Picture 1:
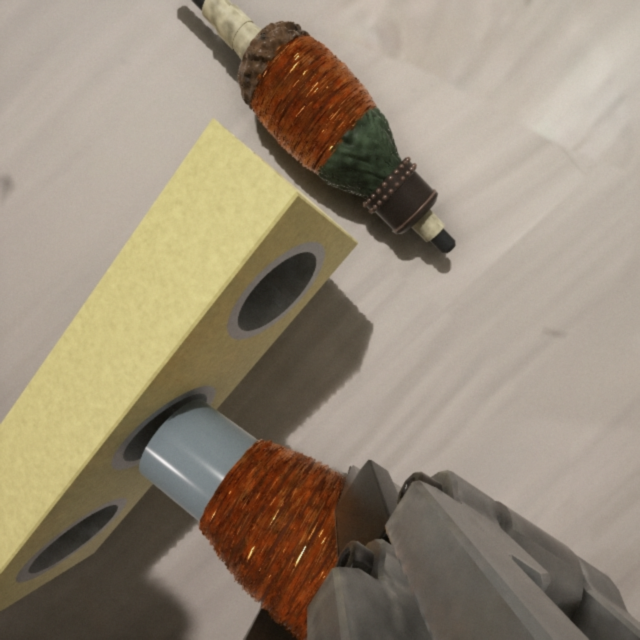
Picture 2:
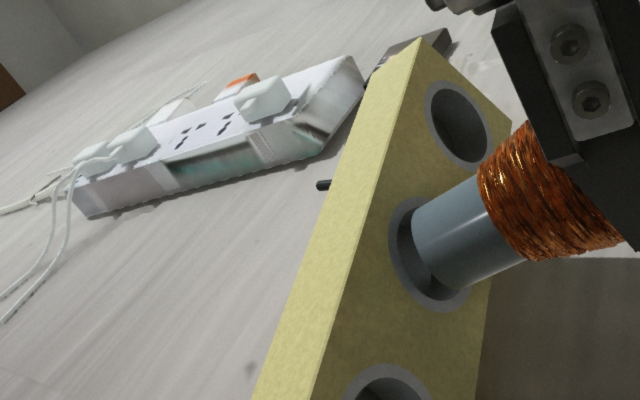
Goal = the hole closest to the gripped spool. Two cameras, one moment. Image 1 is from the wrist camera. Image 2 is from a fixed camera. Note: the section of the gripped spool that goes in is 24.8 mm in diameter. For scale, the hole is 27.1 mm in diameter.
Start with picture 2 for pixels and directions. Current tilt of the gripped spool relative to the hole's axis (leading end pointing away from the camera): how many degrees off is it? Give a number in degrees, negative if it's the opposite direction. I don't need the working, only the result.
-11
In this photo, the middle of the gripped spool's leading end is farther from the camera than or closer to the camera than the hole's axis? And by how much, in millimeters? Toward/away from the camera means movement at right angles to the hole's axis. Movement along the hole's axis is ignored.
0.2 mm closer
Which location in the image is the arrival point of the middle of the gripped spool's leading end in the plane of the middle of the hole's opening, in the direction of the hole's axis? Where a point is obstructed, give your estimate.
(431, 250)
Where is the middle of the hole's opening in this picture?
(432, 252)
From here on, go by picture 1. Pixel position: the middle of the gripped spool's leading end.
(174, 436)
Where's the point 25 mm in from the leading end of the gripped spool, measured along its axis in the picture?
(243, 489)
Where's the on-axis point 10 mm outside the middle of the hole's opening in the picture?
(189, 453)
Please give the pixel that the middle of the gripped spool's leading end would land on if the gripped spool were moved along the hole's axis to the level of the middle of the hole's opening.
(167, 426)
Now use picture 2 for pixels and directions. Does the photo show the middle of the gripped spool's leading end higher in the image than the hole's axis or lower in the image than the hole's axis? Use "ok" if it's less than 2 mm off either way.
ok
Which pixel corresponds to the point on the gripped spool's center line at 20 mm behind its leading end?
(503, 214)
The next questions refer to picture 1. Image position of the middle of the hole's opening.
(168, 427)
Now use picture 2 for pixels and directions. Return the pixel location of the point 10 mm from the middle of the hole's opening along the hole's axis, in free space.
(460, 242)
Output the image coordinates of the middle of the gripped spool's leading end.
(441, 247)
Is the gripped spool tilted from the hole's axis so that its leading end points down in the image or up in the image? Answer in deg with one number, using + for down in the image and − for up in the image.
7
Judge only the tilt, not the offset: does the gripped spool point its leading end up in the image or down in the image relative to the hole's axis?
down
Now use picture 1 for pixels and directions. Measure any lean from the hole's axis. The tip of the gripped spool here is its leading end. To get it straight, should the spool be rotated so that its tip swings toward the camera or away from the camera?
Toward the camera
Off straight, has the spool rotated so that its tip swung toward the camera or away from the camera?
Away from the camera
